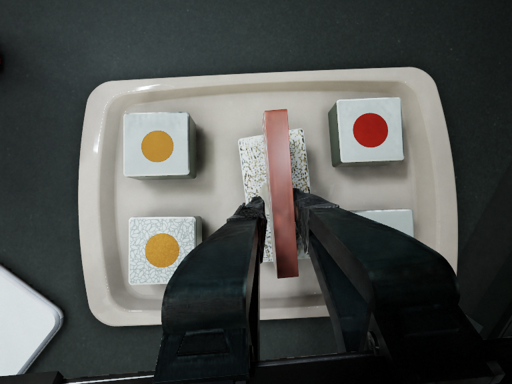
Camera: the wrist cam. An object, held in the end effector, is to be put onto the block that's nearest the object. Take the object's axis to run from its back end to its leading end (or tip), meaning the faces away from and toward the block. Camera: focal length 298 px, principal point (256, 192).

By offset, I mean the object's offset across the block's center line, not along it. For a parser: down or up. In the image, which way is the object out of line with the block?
up
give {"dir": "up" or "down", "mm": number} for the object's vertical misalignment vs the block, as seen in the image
{"dir": "up", "mm": 1.9}
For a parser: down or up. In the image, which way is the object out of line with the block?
up
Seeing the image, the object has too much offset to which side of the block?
The left
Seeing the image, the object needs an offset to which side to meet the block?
The right
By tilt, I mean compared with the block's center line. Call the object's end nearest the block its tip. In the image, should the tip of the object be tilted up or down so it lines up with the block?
down
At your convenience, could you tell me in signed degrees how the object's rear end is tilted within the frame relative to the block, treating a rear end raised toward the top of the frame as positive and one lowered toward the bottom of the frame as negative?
-11°
